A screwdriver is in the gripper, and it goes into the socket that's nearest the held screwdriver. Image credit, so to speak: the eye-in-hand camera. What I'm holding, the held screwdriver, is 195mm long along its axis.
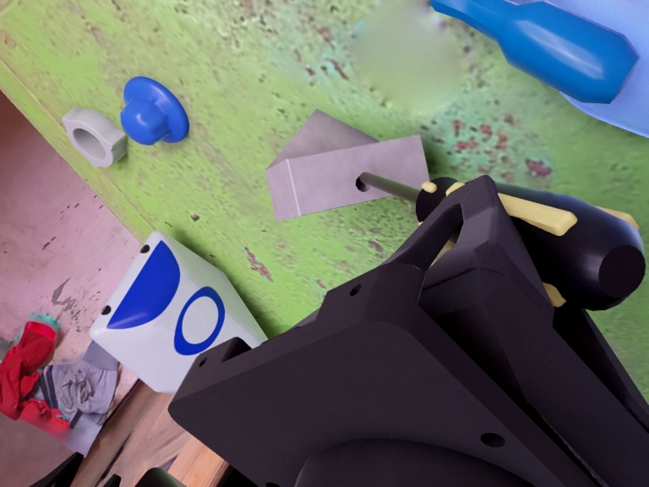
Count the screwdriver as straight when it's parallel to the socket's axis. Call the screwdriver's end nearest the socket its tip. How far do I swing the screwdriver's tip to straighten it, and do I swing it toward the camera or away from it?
9°, toward the camera
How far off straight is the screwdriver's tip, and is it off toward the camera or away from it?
9°, away from the camera
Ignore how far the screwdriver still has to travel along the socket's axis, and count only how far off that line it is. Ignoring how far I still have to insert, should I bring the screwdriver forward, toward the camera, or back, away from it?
I should bring it back.
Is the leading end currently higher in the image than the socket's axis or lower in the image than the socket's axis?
Higher
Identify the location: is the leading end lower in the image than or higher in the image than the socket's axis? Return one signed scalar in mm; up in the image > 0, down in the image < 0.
4
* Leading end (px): (359, 175)
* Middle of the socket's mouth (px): (363, 183)
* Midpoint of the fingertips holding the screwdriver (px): (494, 212)
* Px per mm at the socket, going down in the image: 1.9
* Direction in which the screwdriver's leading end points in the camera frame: [-0.24, -0.21, 0.95]
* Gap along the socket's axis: 6 mm
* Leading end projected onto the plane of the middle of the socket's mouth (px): (355, 177)
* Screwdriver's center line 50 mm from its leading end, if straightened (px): (403, 161)
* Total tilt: 14°
